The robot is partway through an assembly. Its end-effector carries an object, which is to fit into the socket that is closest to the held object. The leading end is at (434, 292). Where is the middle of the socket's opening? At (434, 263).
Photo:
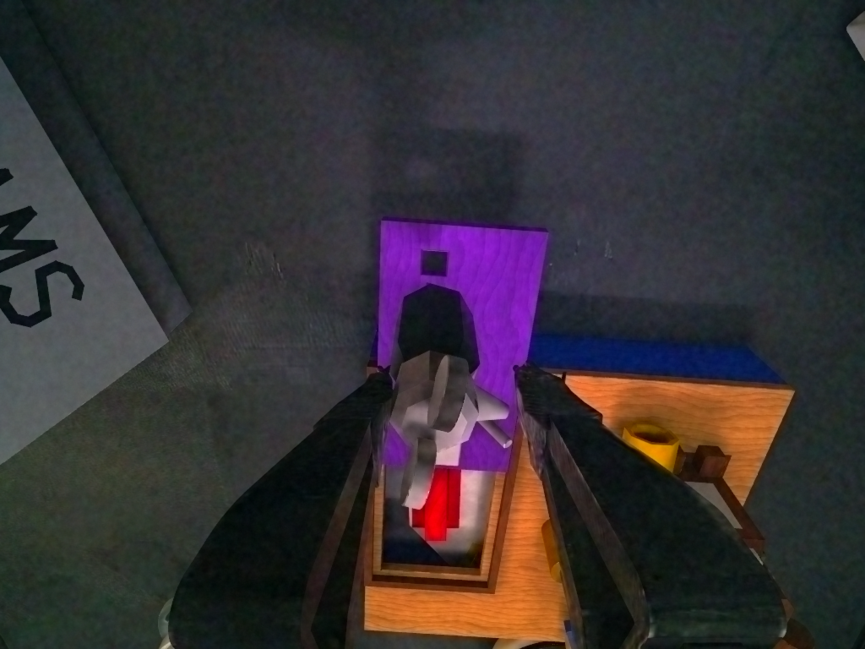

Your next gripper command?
Turn the object 12.3° counterclockwise, as seen from its tail end. Move the object 3.6 mm to the near side. Then push it straight in.
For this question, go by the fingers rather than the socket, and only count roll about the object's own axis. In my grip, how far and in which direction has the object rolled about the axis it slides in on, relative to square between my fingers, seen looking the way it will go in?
17.5° clockwise
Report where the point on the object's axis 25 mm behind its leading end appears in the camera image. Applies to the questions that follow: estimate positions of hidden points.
(434, 319)
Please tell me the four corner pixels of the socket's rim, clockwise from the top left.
(422, 250), (448, 252), (446, 276), (420, 275)
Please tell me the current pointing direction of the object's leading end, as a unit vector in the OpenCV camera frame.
[0.01, -0.45, 0.89]
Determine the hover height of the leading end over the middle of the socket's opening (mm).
24.8
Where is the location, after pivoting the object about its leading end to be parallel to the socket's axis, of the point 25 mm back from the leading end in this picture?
(433, 319)
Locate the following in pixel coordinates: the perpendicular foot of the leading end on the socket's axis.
(433, 284)
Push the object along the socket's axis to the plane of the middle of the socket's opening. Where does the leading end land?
(435, 271)
